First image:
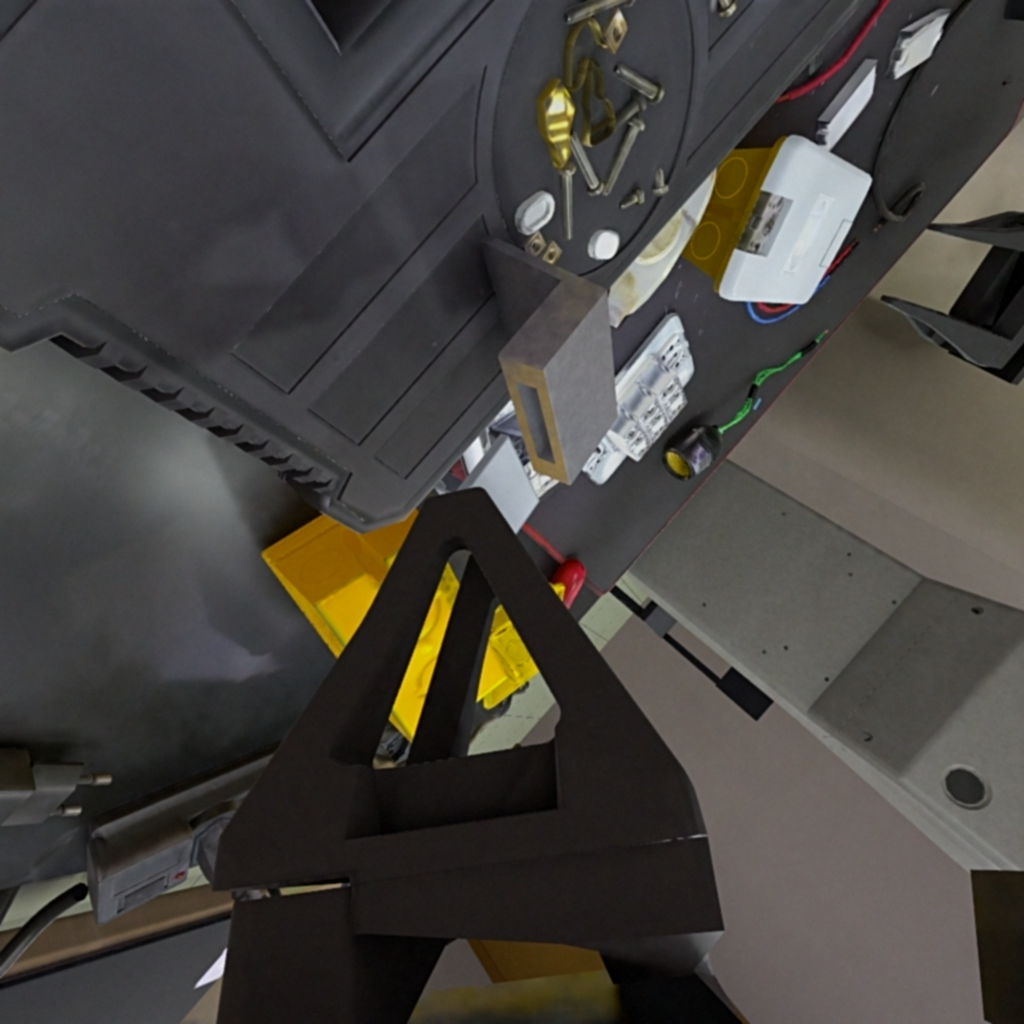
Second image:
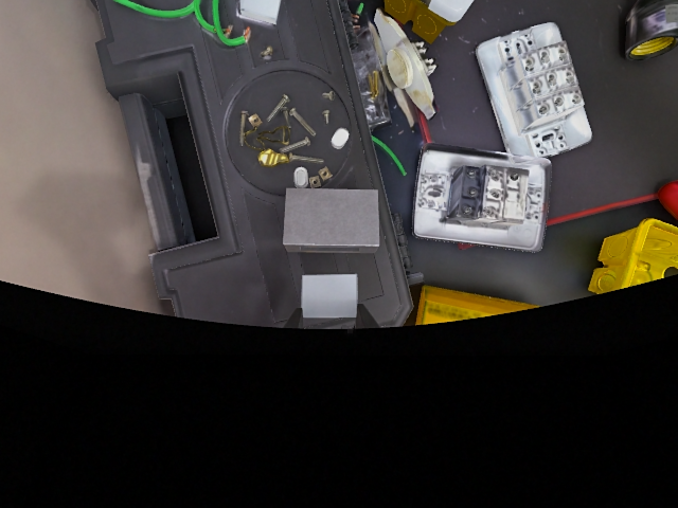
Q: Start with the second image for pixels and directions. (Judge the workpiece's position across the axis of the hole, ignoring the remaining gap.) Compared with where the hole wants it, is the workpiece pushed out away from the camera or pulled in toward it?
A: Pulled in

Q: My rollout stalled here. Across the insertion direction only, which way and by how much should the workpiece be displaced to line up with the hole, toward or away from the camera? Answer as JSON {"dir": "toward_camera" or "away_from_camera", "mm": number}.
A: {"dir": "away_from_camera", "mm": 4.5}
